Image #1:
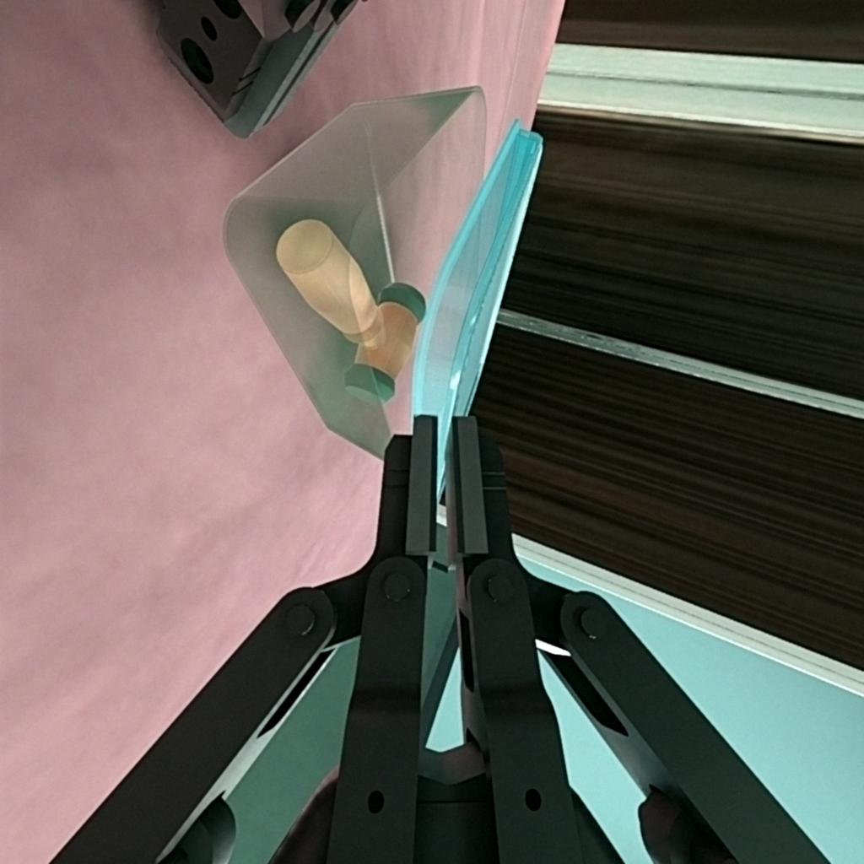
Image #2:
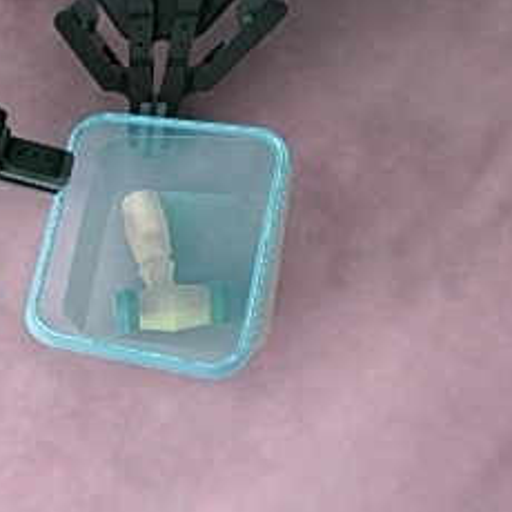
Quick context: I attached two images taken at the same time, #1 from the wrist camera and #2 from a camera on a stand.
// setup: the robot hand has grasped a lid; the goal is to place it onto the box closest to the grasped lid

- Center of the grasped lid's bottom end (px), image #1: (454, 358)
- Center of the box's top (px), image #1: (437, 320)
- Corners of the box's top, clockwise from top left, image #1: (488, 68), (472, 345), (404, 483), (326, 241)
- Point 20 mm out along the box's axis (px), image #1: (480, 331)
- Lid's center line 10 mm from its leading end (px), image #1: (476, 365)
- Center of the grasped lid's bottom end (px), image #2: (153, 239)
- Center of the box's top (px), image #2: (175, 237)
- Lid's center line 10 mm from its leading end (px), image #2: (155, 233)
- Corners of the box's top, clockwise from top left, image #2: (99, 134), (298, 140), (267, 362), (55, 331)
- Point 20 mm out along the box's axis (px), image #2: (177, 220)
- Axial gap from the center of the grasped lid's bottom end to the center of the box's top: 12.3 mm
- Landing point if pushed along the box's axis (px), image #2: (152, 249)
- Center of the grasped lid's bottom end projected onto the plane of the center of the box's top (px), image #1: (429, 351)

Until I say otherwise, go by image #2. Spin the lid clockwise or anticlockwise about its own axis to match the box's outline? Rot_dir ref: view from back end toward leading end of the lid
Anticlockwise

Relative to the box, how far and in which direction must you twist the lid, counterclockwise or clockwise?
Twist it 2.1° counterclockwise.

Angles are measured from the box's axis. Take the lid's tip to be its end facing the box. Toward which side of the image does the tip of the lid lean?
Left

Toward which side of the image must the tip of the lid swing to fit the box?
Right

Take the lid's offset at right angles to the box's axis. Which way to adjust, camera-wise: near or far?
Far.

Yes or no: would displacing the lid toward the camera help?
No

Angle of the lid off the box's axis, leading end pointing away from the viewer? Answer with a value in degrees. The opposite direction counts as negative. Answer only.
6.9

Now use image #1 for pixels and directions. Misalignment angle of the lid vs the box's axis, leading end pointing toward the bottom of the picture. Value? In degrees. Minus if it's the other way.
-0.5

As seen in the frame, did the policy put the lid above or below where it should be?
Below

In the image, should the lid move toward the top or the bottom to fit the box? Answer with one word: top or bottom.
top
